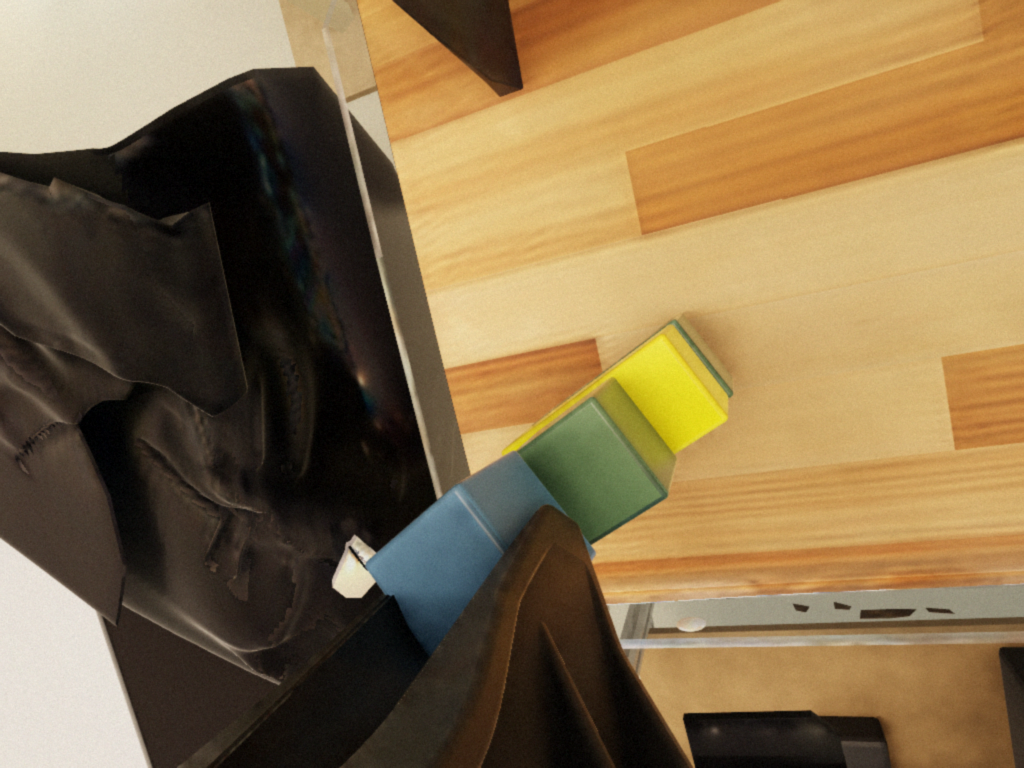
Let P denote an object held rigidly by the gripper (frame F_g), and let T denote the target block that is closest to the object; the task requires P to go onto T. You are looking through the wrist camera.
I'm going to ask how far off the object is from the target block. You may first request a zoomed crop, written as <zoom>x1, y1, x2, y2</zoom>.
<zoom>280, 230, 770, 720</zoom>
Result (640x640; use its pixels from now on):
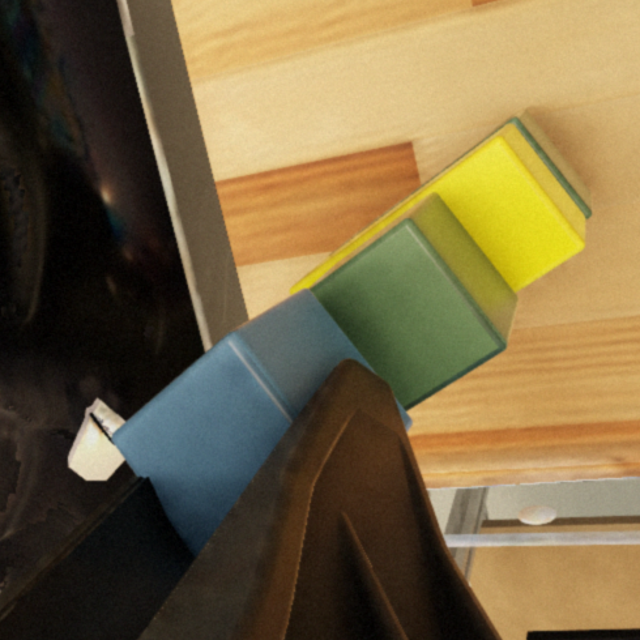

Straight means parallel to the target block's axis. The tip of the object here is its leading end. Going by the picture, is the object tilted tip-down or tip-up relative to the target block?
tip-down

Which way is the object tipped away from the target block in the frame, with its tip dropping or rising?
dropping

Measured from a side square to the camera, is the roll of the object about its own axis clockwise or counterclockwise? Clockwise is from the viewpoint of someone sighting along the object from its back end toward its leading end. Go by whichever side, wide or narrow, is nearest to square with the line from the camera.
clockwise

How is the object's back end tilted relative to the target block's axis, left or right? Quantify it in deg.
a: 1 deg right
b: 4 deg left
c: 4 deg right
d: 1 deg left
b

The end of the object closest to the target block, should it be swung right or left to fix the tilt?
It should be swung left.

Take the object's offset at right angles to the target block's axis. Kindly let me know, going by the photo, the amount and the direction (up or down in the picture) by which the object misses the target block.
Down, 11 mm

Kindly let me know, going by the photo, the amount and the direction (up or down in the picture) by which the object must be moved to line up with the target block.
Up, 11 mm

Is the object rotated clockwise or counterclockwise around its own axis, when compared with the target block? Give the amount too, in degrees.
counterclockwise, 4 deg

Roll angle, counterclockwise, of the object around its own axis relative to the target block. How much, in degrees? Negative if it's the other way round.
4

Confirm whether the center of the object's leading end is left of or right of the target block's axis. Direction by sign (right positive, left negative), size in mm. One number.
-14

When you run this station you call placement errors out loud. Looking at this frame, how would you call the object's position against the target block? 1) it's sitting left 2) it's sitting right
1

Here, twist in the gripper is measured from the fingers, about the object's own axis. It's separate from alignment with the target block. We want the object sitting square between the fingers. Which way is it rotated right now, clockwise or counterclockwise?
Right now it's rotated counterclockwise, by 13°.

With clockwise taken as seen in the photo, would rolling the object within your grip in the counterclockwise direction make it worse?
Yes

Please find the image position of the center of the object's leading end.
(302,397)

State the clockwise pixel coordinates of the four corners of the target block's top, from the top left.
(287,304), (407,216), (510,349), (382,429)

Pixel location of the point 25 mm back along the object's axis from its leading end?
(238,457)

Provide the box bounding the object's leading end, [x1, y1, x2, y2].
[200, 283, 417, 506]

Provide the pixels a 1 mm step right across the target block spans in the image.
5.4

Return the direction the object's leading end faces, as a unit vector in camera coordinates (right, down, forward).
[0.38, -0.13, 0.91]

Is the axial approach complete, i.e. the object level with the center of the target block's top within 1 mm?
no

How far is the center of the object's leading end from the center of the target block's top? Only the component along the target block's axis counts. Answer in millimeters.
12 mm

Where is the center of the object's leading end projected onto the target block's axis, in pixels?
(379,349)

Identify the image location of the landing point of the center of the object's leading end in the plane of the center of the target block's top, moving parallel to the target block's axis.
(323,371)
